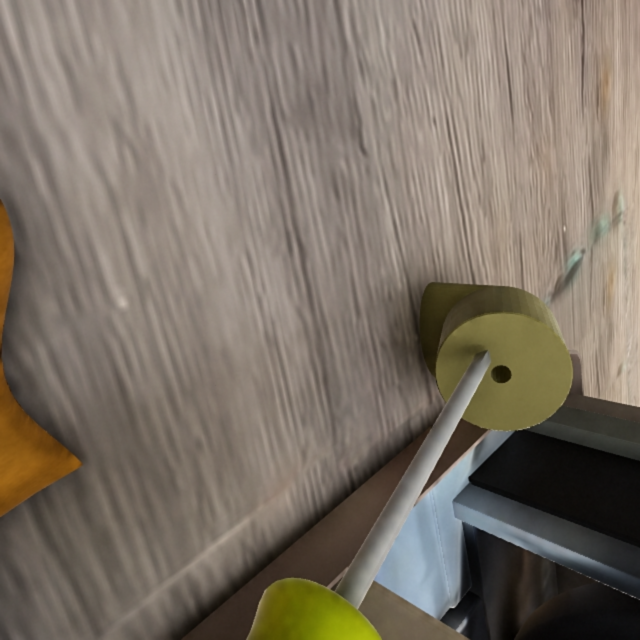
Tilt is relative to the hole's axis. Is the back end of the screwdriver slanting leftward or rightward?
It slants leftward.

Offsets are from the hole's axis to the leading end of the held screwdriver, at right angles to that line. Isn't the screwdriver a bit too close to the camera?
Yes

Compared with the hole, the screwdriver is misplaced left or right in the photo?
Left

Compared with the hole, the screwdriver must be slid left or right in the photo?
Right

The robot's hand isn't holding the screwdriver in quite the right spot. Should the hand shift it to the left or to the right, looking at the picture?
It should shift it to the right.

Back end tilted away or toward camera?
away
